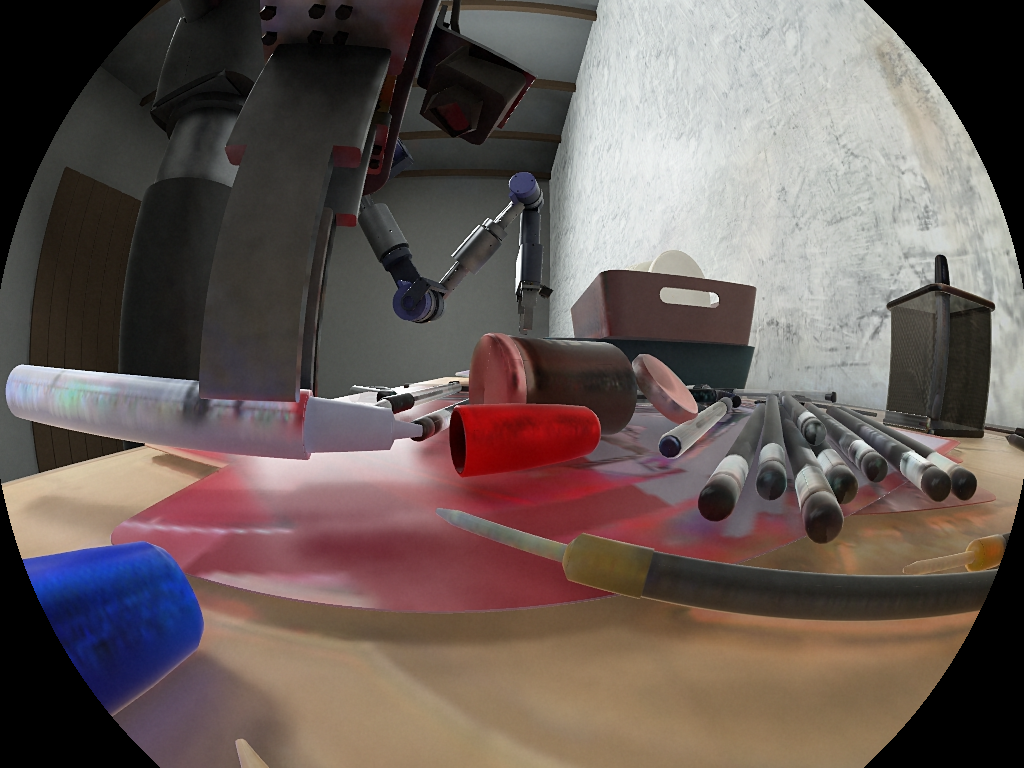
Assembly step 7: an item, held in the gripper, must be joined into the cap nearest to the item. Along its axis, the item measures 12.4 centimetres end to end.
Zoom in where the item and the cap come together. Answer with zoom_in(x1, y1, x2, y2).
zoom_in(260, 300, 490, 530)
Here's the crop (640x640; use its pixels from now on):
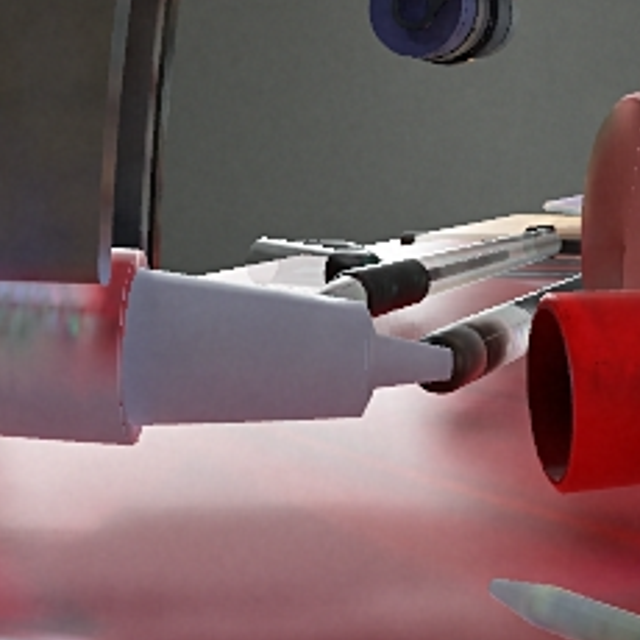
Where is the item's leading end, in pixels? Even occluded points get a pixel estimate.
(450, 364)
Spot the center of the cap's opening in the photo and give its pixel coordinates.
(548, 394)
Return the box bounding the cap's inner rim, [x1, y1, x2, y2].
[527, 308, 572, 478]
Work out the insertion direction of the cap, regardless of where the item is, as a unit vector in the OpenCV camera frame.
[0.92, -0.01, 0.40]
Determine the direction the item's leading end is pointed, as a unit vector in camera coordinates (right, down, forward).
[0.92, 0.07, 0.38]
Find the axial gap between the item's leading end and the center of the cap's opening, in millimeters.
7.8 mm
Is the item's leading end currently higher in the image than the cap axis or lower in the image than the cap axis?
higher
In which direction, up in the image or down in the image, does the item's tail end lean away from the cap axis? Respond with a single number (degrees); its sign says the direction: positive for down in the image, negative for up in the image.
-5
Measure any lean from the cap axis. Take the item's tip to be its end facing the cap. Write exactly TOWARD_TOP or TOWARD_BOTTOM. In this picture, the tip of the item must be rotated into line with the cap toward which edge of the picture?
TOWARD_TOP
